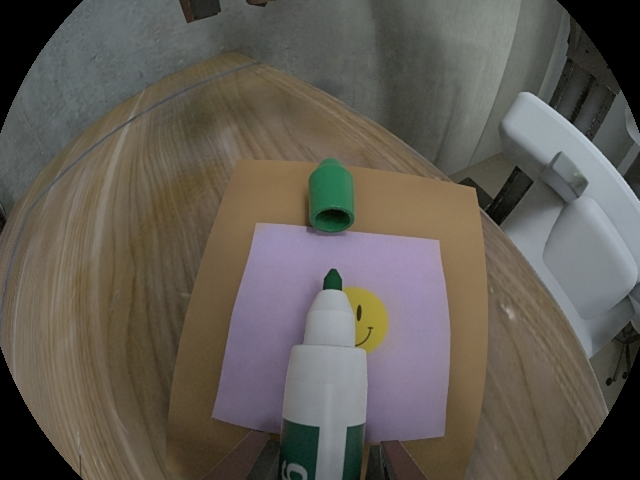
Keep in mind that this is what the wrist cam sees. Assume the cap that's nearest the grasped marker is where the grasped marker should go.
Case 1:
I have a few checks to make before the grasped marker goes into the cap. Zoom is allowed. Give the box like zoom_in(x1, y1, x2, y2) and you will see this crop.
zoom_in(210, 110, 480, 380)
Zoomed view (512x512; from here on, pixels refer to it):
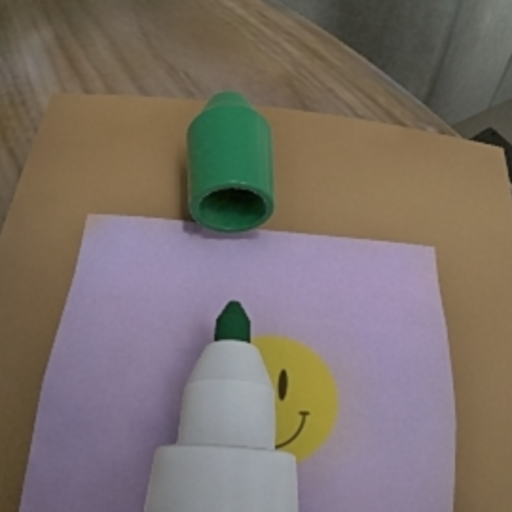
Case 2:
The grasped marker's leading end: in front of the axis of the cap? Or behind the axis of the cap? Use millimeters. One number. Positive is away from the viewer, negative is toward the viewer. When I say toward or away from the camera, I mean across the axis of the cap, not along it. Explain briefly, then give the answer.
Leading end at (234, 302), cap at (232, 210)
Gap along the axis ≈ 22.5 mm
Pushed straight in, it lands at (230, 178)
Its miss has a component of 32.0 px toward the viewer
Scale that way ≈ 3.52 px/mm
Offset = 32.0 / 3.52 = 9.1 mm
Final answer: -9.1
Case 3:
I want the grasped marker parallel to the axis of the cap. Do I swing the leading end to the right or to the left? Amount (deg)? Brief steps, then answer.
Leading end at (234, 302)
20 mm back along its center line: (226, 446)
If it were straight, that would be at (237, 447)
The difference has a component of 11.0 px to the left
At about 8.14 px/mm, that's 11.0 / 8.14 = 1.4 mm
Its tail end leans asin(1.4 / 20) = 4° that way, so its leading end points to the right
Final answer: 4 degrees left
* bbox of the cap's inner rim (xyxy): [198, 189, 265, 229]
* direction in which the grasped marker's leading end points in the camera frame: [0.07, -0.83, 0.56]
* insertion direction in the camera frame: [0.00, -0.85, 0.52]
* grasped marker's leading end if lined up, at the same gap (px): (235, 325)
